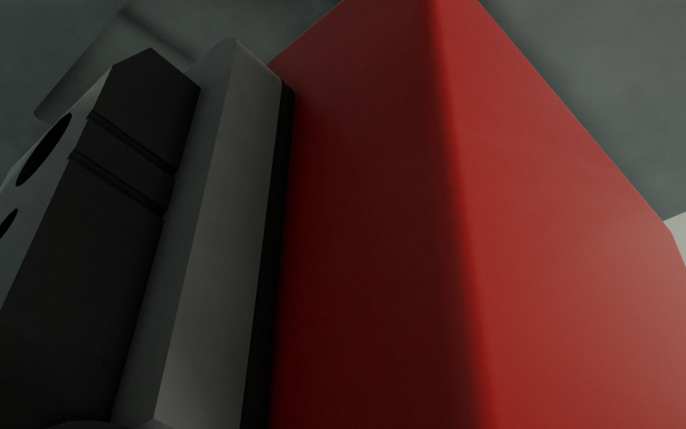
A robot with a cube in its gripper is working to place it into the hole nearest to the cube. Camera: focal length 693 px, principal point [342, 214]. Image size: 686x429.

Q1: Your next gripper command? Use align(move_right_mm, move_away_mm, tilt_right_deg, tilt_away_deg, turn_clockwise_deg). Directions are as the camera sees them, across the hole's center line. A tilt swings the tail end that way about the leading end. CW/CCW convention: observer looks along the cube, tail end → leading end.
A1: align(-13.6, 4.3, 1, 9, -4)
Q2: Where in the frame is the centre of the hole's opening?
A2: [287, 114]
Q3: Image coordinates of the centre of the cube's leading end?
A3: [386, 215]
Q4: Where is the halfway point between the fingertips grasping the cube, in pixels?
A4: [385, 292]
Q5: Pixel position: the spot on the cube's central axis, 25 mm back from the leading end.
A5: [390, 399]
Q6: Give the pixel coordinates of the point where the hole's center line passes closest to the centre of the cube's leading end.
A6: [276, 230]
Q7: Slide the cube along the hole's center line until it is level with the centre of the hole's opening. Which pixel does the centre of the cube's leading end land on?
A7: [384, 97]
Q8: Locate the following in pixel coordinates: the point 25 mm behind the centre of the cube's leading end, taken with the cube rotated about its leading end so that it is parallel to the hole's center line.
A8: [390, 416]
